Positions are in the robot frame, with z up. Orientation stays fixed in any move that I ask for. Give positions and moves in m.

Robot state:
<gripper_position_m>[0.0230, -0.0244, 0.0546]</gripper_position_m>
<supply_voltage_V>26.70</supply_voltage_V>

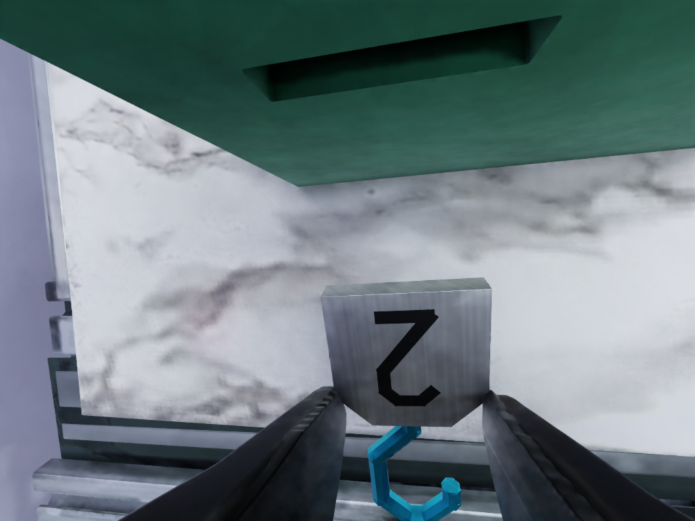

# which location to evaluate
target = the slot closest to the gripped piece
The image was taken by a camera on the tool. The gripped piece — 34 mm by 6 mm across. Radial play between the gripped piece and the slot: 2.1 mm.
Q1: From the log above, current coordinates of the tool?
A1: [0.0230, -0.0244, 0.0546]
